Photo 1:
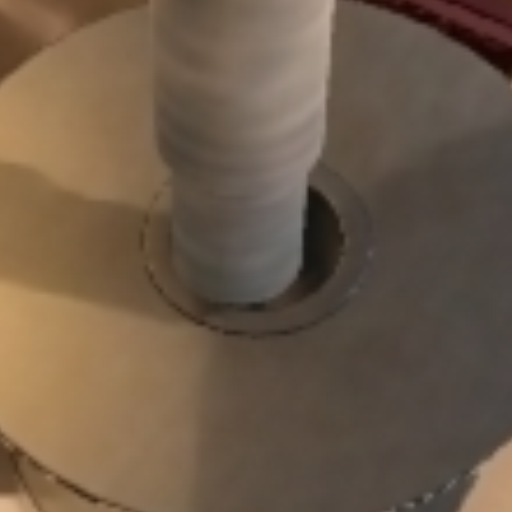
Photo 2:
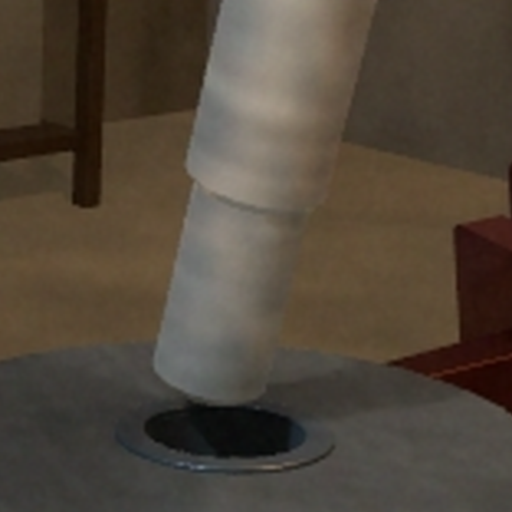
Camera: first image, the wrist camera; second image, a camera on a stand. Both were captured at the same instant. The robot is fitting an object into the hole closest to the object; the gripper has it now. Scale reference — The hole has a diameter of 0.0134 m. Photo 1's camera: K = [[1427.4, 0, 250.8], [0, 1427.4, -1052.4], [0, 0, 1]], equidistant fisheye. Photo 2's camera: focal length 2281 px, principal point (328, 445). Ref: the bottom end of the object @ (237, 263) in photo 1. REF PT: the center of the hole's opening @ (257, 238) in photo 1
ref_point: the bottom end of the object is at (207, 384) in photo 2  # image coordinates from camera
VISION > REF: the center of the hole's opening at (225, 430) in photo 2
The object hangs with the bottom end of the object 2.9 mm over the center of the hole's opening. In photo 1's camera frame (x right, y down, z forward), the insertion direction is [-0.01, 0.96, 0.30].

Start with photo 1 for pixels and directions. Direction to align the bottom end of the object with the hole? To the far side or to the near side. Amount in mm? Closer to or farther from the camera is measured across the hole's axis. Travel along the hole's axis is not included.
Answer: Far side, 3.5 mm
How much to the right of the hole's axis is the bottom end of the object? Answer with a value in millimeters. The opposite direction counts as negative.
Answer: -1.5
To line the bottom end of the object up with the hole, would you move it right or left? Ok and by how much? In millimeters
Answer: Right, 1.5 mm
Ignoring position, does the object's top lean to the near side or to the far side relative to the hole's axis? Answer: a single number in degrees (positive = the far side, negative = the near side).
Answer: 12
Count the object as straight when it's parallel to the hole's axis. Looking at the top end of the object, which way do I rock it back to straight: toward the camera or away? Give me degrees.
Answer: Toward the camera, 12°
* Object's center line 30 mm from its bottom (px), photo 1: (240, 44)
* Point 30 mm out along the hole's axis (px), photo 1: (263, 93)
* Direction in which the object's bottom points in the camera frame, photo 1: [-0.01, 1.00, 0.08]
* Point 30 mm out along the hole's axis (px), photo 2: (244, 76)
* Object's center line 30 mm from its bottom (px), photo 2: (287, 53)
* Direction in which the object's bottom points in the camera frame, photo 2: [-0.24, 0.87, 0.44]
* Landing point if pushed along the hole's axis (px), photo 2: (205, 416)
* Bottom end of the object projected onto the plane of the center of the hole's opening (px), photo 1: (237, 274)
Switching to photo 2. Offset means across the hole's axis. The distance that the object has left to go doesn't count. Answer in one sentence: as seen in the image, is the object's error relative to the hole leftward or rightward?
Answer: Its error is leftward.
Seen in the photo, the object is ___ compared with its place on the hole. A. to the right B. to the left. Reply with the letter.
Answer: B
